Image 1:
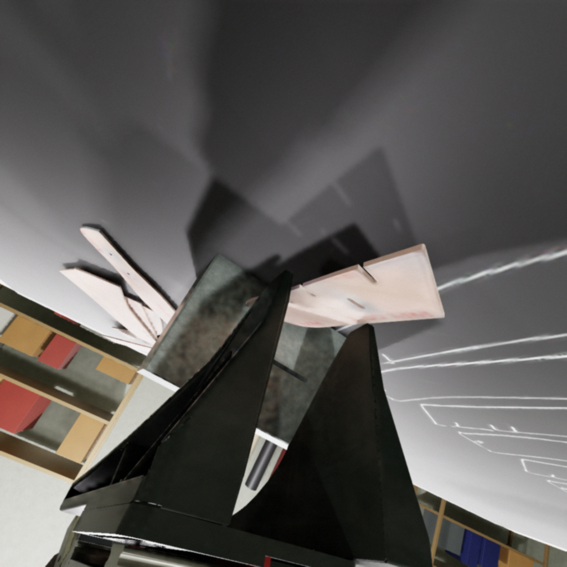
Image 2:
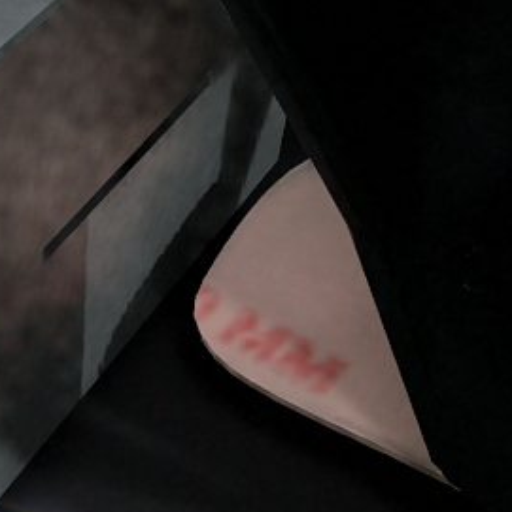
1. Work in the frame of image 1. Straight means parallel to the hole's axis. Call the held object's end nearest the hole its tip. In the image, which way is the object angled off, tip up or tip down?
Tip up
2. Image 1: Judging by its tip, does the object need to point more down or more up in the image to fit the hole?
down
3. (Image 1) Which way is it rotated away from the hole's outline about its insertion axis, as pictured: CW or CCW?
CCW
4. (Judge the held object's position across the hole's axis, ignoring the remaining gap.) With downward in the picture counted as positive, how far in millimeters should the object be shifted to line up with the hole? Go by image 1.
+23.0 mm
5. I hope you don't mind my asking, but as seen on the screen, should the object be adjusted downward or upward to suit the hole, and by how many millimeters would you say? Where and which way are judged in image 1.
Downward, 23.0 mm
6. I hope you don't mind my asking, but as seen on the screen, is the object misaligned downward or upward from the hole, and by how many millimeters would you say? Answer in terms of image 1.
Upward, 23.0 mm
